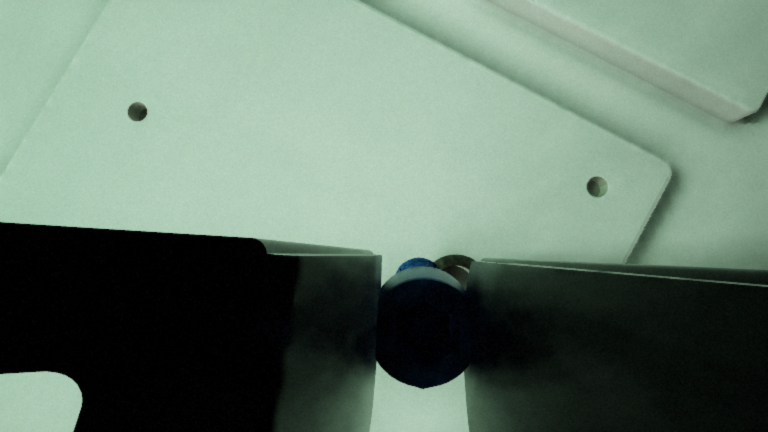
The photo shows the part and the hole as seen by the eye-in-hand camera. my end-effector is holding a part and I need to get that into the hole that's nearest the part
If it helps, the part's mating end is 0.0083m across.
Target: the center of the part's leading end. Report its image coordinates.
(418, 281)
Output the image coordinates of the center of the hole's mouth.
(455, 290)
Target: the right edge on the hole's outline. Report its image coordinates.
(480, 290)
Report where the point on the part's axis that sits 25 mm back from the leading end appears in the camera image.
(421, 324)
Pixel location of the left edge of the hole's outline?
(431, 289)
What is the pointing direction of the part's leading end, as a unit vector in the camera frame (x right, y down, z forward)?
[0.05, -0.08, 1.00]
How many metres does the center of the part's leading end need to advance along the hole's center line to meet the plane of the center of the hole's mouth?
Hard to tell from nearly end-on: roughly 0.0040 to 0.0150 m. A side view would help.
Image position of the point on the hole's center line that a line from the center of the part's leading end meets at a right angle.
(460, 292)
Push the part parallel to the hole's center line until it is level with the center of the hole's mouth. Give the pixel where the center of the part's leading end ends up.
(418, 280)
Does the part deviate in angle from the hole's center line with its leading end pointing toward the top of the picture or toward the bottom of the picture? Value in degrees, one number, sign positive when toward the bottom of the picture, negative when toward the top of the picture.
-10.1
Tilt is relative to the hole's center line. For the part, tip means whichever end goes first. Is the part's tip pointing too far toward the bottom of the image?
No
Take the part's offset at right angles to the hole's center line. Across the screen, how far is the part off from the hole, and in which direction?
6.8 mm to the left
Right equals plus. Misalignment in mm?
-6.8 mm
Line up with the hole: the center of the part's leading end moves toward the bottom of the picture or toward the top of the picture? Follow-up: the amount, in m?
down, 0.0017 m
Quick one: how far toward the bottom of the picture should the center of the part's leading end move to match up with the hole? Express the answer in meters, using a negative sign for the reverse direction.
0.0017
